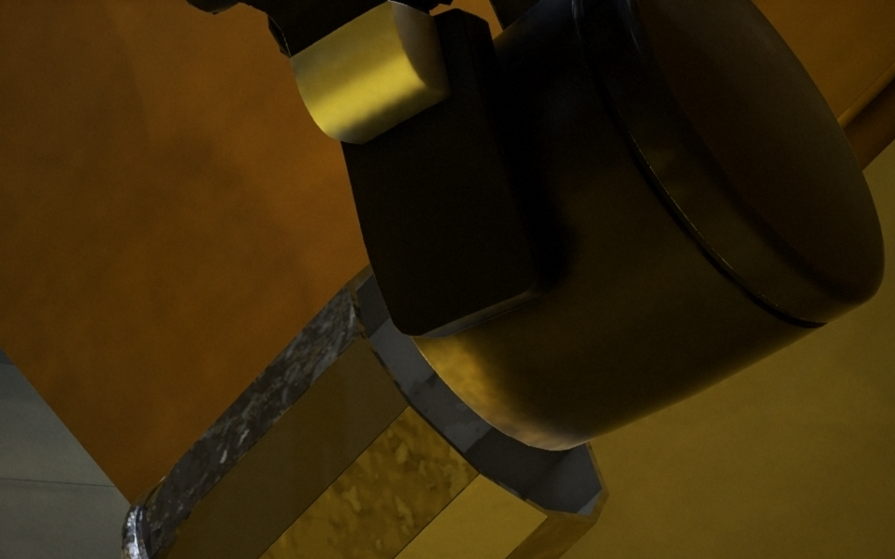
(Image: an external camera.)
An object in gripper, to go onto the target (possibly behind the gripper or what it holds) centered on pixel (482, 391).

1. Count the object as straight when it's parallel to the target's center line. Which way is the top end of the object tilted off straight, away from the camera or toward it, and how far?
Toward the camera, 9.1 degrees

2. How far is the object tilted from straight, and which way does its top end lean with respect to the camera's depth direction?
9.1 degrees, top end toward the camera

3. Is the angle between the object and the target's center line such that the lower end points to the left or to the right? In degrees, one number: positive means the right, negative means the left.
-11.6

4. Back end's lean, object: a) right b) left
a
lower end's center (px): x=479, y=295
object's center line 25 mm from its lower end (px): x=616, y=206
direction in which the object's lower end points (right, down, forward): [-0.75, 0.49, 0.45]
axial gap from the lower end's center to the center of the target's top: 9.7 mm
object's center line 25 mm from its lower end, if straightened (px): x=598, y=172
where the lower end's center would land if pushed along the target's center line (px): x=435, y=341
